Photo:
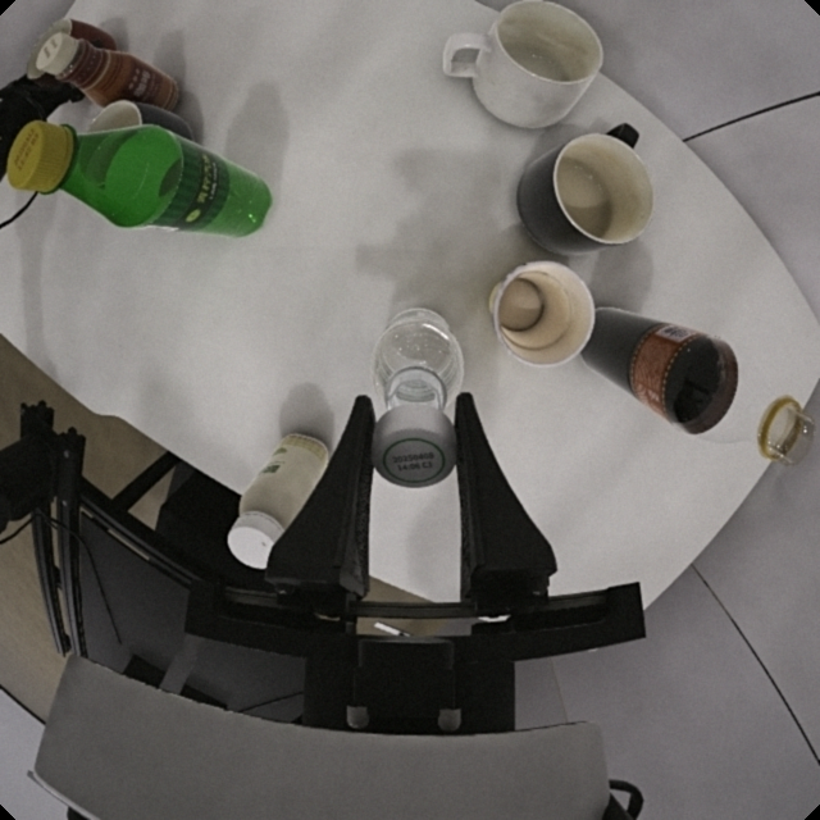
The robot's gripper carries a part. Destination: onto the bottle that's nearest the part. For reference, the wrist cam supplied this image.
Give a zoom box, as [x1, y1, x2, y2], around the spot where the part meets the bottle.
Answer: [330, 320, 510, 500]
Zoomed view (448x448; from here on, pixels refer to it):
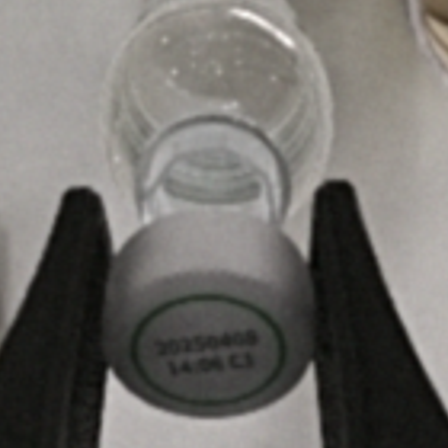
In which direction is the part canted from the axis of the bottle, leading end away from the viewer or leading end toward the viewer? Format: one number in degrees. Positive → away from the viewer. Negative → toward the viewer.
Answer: -17
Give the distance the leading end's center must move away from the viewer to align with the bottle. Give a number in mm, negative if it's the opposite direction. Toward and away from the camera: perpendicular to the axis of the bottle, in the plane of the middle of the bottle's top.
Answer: -0.2
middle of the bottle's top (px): (211, 212)
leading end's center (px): (210, 287)
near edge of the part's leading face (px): (212, 205)
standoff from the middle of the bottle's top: 34.2 mm
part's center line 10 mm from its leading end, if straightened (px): (209, 315)
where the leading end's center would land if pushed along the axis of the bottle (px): (212, 213)
